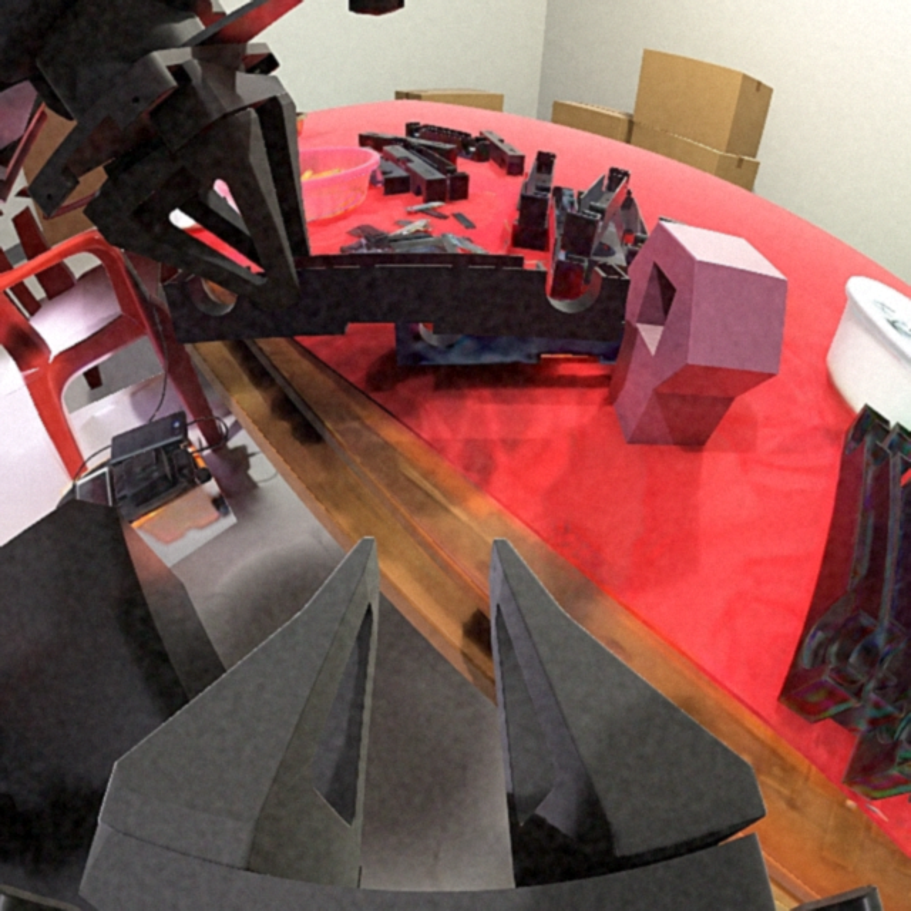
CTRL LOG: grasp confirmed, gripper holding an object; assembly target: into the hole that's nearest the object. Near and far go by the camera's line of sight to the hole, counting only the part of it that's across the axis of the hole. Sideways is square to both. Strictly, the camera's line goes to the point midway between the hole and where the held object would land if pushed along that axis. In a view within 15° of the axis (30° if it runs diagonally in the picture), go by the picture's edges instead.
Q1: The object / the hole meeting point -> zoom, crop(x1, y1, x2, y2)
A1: crop(450, 140, 790, 480)
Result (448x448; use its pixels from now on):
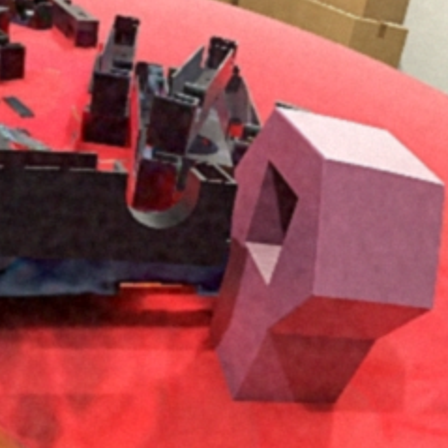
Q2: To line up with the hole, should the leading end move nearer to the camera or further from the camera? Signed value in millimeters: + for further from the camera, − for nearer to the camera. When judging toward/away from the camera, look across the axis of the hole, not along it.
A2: -9
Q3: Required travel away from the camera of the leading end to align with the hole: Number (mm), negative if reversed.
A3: -9
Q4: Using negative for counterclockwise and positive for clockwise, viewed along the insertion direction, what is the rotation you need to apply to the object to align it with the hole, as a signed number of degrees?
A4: +9°
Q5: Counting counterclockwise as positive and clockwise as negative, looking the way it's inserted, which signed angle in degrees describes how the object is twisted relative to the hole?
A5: 9°
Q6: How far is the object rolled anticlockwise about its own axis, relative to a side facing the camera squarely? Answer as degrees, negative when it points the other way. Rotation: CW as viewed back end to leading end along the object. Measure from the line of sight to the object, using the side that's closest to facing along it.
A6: -20
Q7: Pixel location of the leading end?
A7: [218, 214]
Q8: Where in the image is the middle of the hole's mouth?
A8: [269, 221]
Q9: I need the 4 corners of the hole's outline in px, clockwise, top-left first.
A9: [269, 159], [298, 197], [267, 285], [244, 242]
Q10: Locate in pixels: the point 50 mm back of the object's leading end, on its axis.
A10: [69, 203]
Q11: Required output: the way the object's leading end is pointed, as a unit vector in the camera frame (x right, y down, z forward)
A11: [1.00, 0.01, 0.05]
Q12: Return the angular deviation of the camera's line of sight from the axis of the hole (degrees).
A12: 64°
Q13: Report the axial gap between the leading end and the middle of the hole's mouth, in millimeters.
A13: 14 mm
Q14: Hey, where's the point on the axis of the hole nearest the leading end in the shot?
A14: [229, 217]
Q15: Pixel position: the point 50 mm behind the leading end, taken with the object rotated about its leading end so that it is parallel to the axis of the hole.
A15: [68, 203]
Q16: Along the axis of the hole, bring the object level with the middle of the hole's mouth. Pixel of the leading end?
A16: [257, 218]
